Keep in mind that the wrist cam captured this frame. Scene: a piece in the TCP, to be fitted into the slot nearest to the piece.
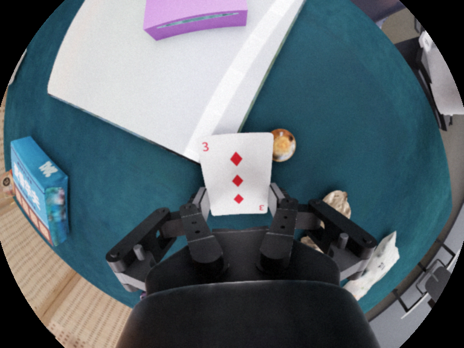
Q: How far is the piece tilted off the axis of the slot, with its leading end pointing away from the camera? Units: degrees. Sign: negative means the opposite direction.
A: -18
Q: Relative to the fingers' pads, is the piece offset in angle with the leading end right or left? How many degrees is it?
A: 0°
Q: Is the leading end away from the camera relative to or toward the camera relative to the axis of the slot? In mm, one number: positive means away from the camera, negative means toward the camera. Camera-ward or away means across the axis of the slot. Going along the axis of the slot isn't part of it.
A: -4.6
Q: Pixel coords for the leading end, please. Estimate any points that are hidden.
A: [234, 133]
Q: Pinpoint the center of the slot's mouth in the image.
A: [196, 19]
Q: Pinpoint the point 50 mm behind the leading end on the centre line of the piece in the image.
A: [237, 187]
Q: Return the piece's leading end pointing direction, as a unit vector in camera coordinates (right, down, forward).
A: [-0.07, -0.81, -0.59]
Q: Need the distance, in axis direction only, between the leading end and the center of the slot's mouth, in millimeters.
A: 100.4 mm
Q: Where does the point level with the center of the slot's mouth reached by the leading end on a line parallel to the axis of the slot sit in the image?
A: [224, 14]
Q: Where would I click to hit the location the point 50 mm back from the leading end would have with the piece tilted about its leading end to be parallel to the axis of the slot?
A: [239, 197]
